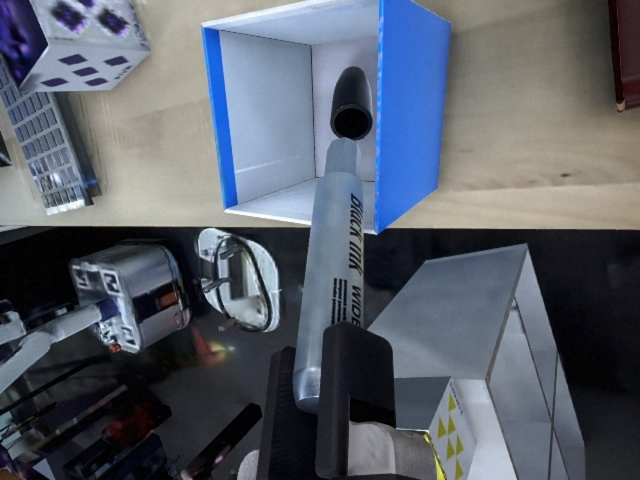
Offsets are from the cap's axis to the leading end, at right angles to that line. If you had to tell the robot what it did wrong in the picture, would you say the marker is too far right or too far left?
I'd say it's too far left.
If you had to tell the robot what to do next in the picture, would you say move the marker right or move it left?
I'd say move it right.
